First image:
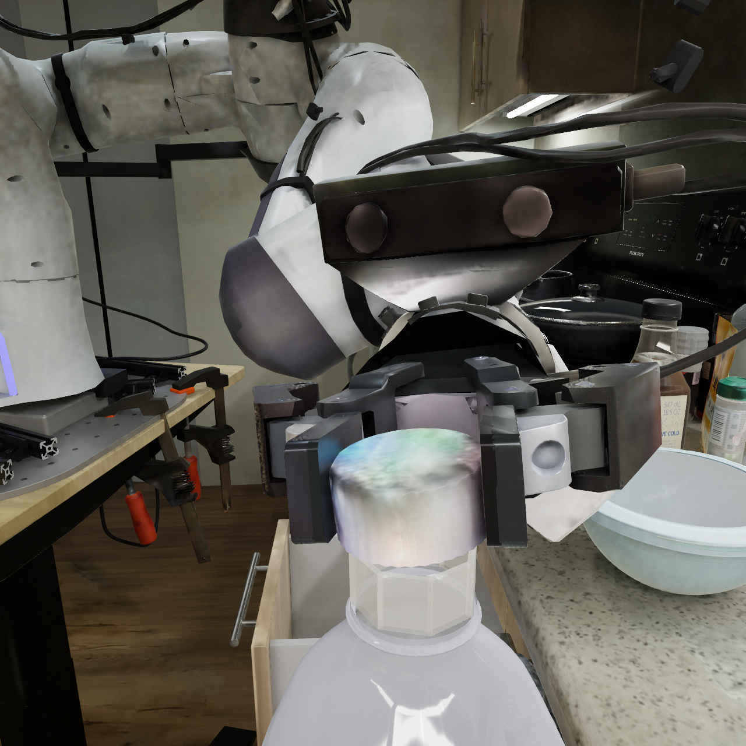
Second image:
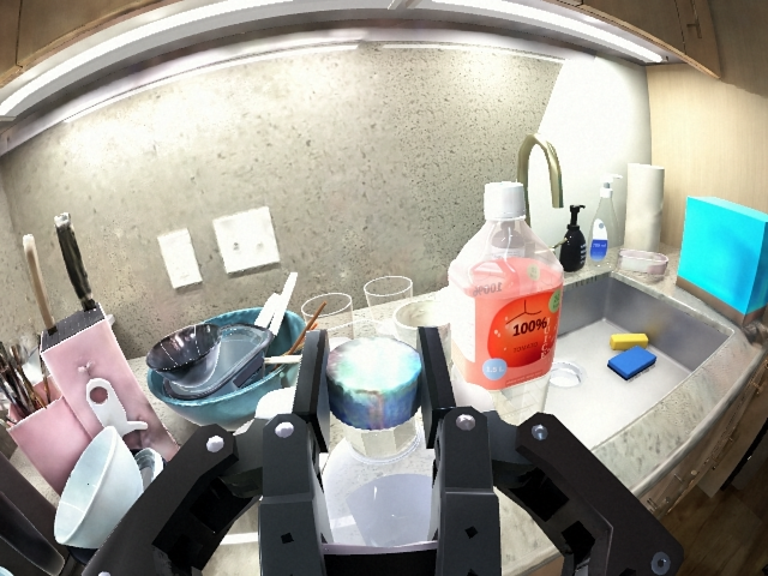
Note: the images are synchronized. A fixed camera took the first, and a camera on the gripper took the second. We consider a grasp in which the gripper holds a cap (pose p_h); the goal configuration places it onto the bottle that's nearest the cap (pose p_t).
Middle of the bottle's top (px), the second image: x=376, y=405
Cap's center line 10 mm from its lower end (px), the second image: x=373, y=375
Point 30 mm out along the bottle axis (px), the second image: x=363, y=336

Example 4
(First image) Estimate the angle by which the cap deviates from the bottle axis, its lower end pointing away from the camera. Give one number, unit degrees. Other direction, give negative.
0
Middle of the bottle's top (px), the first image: x=413, y=543
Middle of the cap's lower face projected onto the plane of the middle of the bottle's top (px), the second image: x=376, y=406
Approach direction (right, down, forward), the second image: [0.12, 0.91, 0.39]

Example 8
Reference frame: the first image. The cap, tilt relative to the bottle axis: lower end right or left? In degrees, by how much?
Right, 7°
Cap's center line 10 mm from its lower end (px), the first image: x=409, y=481
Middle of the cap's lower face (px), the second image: x=374, y=397
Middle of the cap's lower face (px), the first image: x=415, y=523

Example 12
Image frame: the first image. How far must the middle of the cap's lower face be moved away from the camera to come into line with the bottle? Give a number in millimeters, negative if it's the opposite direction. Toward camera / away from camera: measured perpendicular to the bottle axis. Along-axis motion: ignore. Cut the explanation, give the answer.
-0.4
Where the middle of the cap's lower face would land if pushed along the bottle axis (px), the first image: x=415, y=542
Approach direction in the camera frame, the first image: [0.01, 0.96, 0.27]
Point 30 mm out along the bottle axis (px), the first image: x=414, y=412
